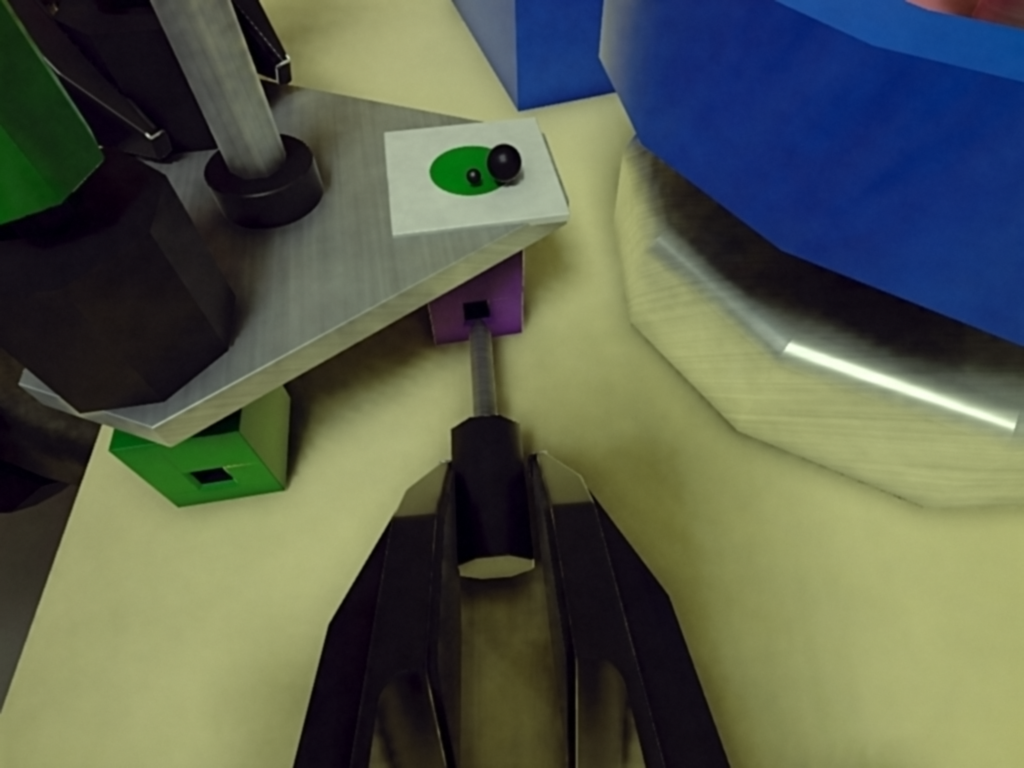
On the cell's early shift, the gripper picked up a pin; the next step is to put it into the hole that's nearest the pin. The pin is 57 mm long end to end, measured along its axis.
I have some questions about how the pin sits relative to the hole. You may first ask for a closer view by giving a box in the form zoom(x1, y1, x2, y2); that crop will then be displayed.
zoom(410, 280, 560, 430)
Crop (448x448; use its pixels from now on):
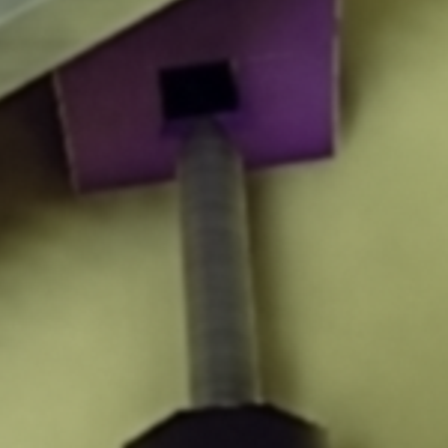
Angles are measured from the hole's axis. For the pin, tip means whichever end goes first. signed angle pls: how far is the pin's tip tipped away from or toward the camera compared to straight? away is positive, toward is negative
-1.8°
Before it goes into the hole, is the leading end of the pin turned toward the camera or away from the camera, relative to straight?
toward
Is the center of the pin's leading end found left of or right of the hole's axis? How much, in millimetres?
Right, 0.1 mm
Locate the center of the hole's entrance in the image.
(200, 96)
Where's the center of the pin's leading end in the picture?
(205, 121)
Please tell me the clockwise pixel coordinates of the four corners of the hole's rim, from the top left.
(157, 74), (236, 62), (241, 116), (165, 127)
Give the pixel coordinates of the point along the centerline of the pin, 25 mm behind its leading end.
(223, 398)
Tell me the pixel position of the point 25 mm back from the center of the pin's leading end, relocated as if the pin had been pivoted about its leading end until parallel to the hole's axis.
(254, 388)
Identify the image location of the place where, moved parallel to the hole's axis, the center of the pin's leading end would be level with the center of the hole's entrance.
(201, 94)
